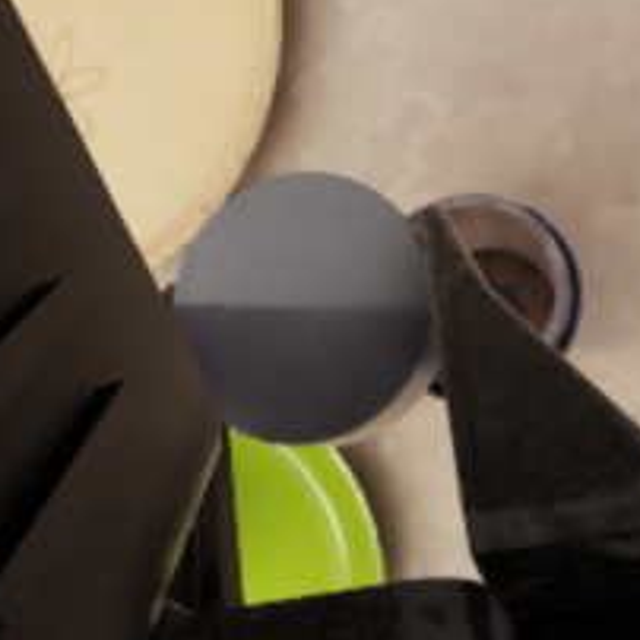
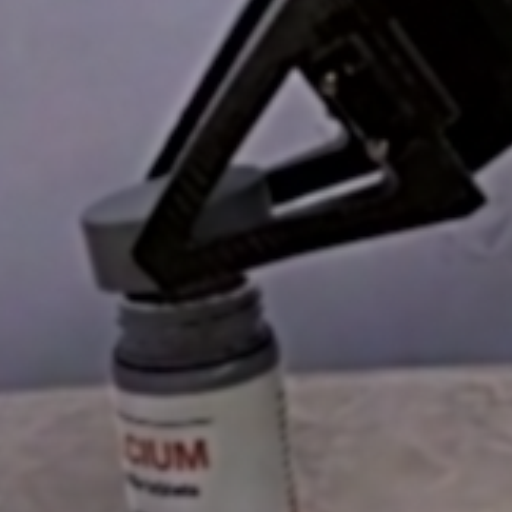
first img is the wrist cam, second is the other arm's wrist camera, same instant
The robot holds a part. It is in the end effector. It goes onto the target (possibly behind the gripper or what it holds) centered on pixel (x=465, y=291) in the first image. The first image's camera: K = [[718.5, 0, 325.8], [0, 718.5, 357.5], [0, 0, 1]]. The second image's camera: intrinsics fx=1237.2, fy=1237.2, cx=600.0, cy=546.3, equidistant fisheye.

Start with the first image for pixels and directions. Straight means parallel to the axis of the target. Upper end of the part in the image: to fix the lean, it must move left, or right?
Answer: right
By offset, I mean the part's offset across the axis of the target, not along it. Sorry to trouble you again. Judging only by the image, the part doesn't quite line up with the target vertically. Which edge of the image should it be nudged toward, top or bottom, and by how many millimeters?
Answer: Top, 6 mm
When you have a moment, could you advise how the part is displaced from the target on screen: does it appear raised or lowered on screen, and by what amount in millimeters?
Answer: Lowered, 6 mm
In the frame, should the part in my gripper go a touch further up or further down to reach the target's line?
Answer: up
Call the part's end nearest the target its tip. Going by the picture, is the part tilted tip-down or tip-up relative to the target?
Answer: tip-down
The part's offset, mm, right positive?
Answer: -26 mm
